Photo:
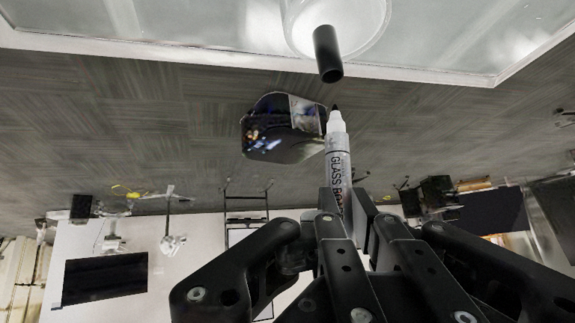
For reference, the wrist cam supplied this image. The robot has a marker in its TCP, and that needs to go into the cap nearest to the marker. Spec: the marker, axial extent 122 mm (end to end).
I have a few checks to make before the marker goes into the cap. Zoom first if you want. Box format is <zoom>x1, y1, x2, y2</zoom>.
<zoom>270, 50, 370, 150</zoom>
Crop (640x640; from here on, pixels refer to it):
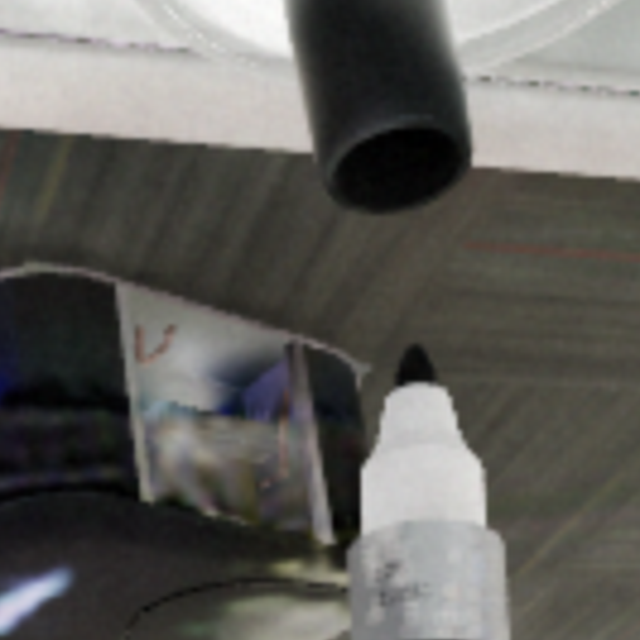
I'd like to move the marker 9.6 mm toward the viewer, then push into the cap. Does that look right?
Not yet. Swing the marker's back end 7° to the right, pivoting on its leading end. Then make that move, and guide it straight in.
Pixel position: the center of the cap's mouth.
(397,169)
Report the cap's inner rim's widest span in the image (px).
131
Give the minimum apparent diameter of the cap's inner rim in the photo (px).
78
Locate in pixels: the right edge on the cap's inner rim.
(462,153)
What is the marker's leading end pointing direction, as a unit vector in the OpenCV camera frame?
[0.01, -0.94, 0.34]
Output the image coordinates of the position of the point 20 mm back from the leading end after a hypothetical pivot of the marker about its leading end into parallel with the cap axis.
(445,512)
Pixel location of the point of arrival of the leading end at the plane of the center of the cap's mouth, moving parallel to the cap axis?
(391,225)
